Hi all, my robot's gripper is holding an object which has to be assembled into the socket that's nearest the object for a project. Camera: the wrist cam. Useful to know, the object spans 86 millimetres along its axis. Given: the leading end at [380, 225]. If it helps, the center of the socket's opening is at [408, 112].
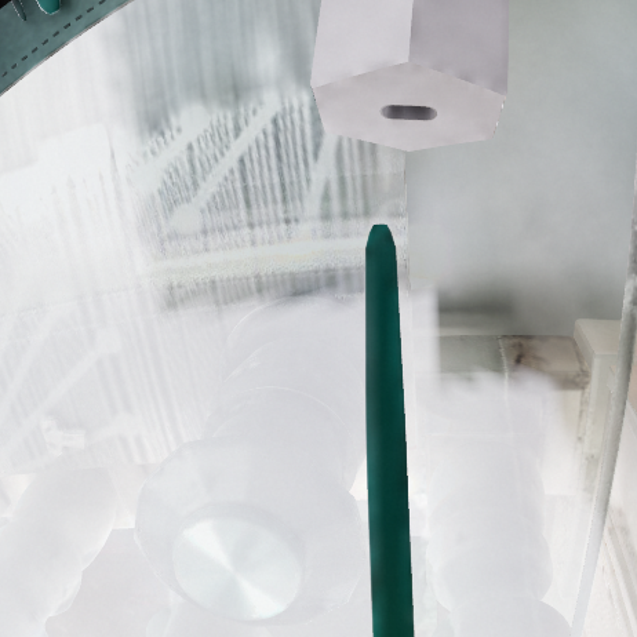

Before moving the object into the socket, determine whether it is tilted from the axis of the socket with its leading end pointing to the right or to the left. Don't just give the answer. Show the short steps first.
Leading end at [380, 225]
50 mm back along its center line: [394, 608]
If it were straight, that would be at [362, 624]
The difference has a component of 31.5 px to the right
At about 7.56 px/mm, that's 31.5 / 7.56 = 4.2 mm
Its back end leans asin(4.2 / 50) = 5° that way, so its leading end points to the left
So: Left

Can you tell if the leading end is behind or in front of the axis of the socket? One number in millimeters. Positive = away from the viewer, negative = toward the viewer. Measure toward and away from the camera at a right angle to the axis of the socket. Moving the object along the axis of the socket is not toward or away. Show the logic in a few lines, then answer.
Leading end at [380, 225], socket at [408, 112]
Gap along the axis ≈ 18.5 mm
Pushed straight in, it lands at [389, 96]
Its miss has a component of 15.5 px toward the viewer
Scale that way ≈ 3.34 px/mm
Offset = 15.5 / 3.34 = 4.6 mm
So: -4.6

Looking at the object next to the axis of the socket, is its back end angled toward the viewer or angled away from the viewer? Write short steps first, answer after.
If it were straight, the object would be seen about 73° from end-on
It's seen about 79° from end-on
Its back end leans 79 - 73 = 6° away from the viewer, so its leading end points toward the viewer
So: Away

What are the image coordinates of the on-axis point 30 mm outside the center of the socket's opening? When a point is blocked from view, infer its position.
[395, 321]

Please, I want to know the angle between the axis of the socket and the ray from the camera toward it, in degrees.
63°

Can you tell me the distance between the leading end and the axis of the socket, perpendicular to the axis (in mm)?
5.3 mm
